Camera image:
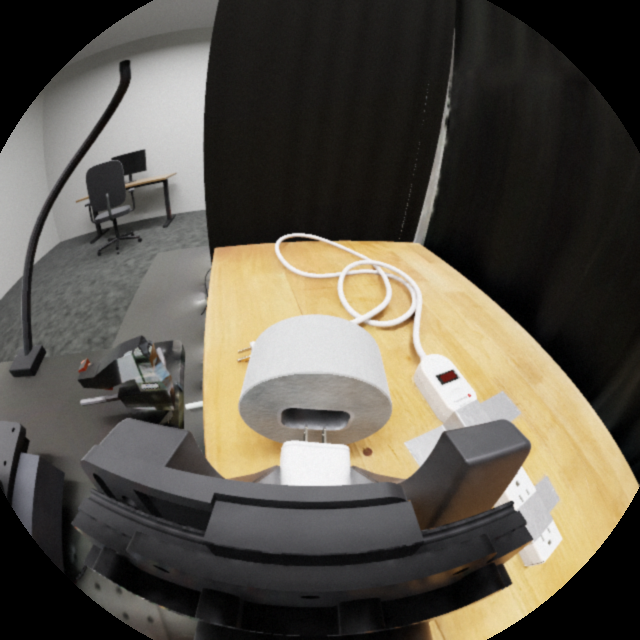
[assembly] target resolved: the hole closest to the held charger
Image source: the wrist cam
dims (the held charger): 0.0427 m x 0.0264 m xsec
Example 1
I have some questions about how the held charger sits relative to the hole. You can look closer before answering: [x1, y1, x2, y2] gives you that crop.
[260, 390, 400, 530]
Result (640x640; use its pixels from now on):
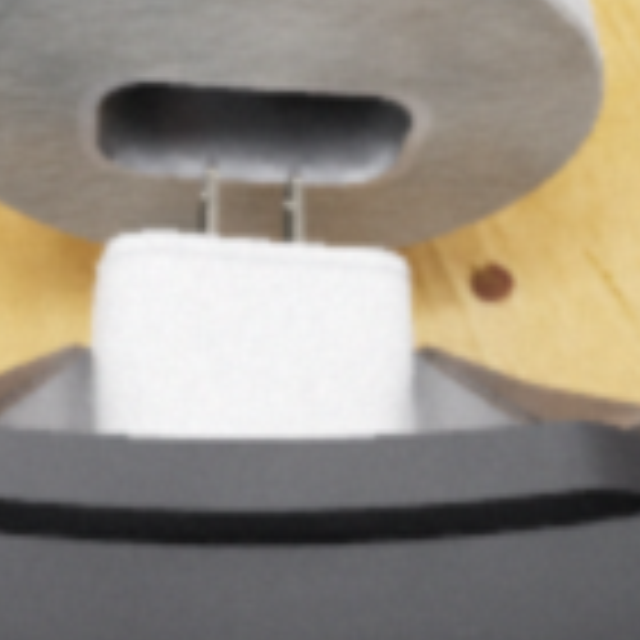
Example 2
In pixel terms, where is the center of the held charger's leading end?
[251, 174]
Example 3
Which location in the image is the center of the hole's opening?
[252, 138]
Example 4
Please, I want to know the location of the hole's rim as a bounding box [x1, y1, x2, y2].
[97, 81, 412, 184]
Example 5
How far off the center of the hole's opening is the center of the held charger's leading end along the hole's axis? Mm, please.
2 mm
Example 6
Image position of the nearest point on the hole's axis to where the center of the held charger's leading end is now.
[252, 150]
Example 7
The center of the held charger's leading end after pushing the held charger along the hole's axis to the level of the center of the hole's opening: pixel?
[251, 162]
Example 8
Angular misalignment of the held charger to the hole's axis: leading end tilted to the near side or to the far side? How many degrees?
1 degree to the near side
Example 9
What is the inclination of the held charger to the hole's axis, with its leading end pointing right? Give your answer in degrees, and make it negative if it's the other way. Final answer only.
0
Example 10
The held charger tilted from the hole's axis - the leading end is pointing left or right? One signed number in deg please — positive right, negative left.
0
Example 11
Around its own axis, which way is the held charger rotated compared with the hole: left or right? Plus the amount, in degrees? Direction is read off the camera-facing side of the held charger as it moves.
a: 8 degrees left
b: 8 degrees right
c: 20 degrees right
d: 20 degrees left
b
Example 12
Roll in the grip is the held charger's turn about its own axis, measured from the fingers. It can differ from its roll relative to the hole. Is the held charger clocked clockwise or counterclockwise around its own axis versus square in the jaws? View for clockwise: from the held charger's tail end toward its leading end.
clockwise
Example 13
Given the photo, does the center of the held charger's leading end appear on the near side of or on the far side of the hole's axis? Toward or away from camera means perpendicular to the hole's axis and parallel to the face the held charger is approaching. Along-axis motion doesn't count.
far side
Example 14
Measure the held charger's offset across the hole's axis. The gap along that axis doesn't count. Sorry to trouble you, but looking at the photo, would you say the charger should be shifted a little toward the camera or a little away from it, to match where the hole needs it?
toward
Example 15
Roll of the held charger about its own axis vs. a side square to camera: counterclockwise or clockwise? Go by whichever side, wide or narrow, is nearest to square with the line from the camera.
clockwise
